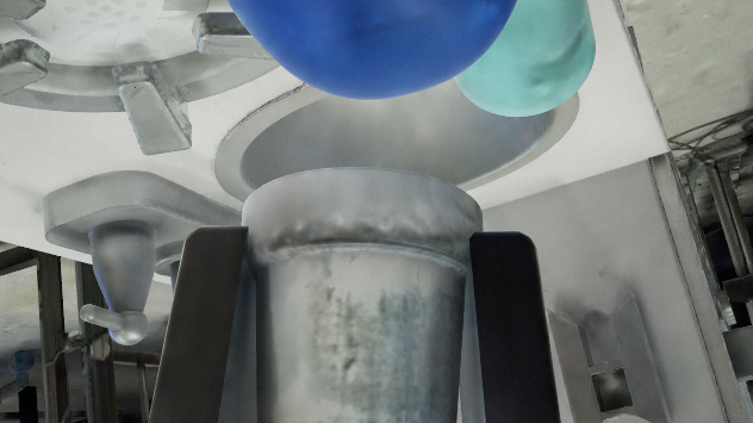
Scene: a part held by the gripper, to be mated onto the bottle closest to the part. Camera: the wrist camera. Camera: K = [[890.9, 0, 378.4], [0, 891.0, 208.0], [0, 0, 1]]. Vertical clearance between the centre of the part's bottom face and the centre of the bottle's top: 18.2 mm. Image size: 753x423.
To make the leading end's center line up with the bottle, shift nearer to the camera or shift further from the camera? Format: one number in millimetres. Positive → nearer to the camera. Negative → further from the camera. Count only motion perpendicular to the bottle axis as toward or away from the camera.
-3.0
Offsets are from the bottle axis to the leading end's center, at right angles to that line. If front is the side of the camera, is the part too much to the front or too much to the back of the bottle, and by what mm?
Too much to the front, 3.0 mm.
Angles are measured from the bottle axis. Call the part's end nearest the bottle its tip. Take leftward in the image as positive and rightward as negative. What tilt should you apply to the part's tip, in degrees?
11°
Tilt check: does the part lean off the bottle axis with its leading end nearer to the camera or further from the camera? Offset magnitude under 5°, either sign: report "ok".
ok
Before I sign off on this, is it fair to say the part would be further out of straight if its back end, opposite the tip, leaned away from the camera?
No
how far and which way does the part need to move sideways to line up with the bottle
7.0 mm right
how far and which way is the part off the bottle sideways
7.0 mm left
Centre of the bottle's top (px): (397, 65)
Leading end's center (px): (363, 214)
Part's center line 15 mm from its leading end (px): (359, 353)
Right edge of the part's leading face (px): (482, 212)
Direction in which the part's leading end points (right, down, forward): [0.02, -0.93, 0.38]
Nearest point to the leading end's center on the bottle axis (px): (427, 210)
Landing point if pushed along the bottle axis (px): (335, 65)
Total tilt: 12°
